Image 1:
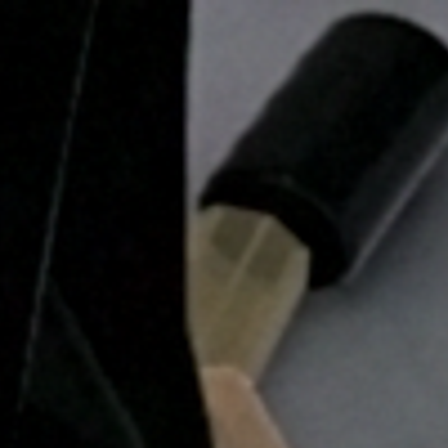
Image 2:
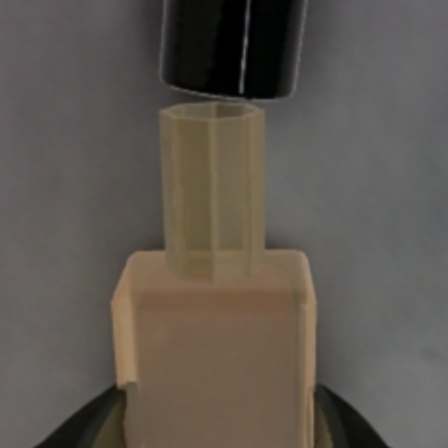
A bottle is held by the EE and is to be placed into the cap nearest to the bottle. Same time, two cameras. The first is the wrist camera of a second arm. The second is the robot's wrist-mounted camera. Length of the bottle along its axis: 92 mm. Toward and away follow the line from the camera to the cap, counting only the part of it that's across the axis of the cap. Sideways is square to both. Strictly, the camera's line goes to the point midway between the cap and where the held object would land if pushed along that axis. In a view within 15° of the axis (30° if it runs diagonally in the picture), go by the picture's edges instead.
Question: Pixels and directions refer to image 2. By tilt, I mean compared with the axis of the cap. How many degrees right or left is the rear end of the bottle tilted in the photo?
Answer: 7° right.
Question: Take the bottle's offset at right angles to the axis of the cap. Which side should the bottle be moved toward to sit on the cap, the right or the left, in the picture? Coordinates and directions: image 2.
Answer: right
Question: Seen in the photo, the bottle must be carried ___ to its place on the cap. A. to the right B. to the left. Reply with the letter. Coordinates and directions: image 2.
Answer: A
